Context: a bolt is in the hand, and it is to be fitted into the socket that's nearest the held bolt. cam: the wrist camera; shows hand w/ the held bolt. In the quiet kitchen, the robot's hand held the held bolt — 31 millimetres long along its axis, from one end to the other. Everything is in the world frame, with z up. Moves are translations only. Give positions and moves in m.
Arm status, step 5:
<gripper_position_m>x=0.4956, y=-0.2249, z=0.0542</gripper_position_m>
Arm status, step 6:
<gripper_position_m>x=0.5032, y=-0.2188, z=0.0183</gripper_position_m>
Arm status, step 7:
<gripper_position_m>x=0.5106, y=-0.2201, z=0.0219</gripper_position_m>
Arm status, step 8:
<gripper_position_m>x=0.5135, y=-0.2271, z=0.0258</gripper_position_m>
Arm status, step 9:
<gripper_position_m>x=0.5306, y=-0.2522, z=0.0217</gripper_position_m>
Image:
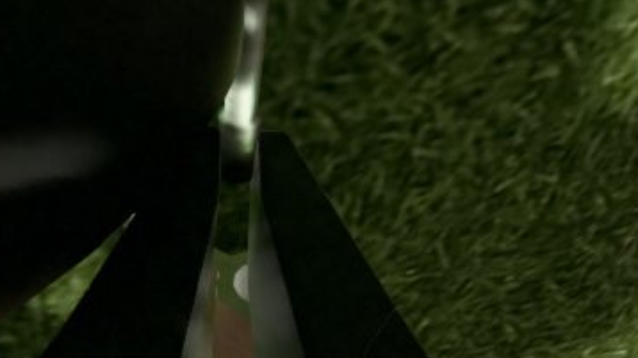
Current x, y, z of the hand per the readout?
x=0.5306, y=-0.2522, z=0.0217
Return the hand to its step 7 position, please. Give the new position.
x=0.5106, y=-0.2201, z=0.0219
